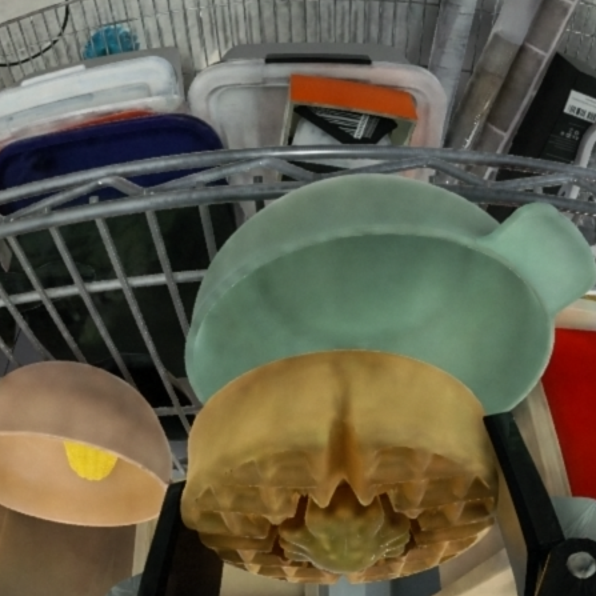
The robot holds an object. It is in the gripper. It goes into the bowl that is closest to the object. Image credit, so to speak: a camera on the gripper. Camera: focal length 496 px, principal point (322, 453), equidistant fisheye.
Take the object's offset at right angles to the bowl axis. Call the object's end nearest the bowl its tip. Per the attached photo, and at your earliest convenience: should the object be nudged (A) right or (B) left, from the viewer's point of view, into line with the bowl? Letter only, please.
A

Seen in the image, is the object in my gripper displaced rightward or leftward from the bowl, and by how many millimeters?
Leftward, 10.9 mm

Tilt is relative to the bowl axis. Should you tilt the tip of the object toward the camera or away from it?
toward

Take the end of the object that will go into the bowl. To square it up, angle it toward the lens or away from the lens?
Toward the lens

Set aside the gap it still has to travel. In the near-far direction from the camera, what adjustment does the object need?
Move it farther from the camera.
